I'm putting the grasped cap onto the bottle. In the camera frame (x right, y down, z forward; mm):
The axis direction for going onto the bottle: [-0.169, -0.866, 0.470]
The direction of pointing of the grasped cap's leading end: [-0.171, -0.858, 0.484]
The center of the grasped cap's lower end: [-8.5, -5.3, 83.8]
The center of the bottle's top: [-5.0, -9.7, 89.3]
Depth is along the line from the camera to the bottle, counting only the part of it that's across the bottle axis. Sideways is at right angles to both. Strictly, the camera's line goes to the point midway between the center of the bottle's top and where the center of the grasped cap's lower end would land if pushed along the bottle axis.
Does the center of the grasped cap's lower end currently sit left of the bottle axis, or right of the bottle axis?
Left

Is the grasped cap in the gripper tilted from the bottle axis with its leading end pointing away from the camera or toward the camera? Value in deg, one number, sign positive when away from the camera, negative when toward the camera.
1

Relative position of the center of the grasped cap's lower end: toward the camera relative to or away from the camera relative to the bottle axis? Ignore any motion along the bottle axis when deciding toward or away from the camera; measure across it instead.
Toward
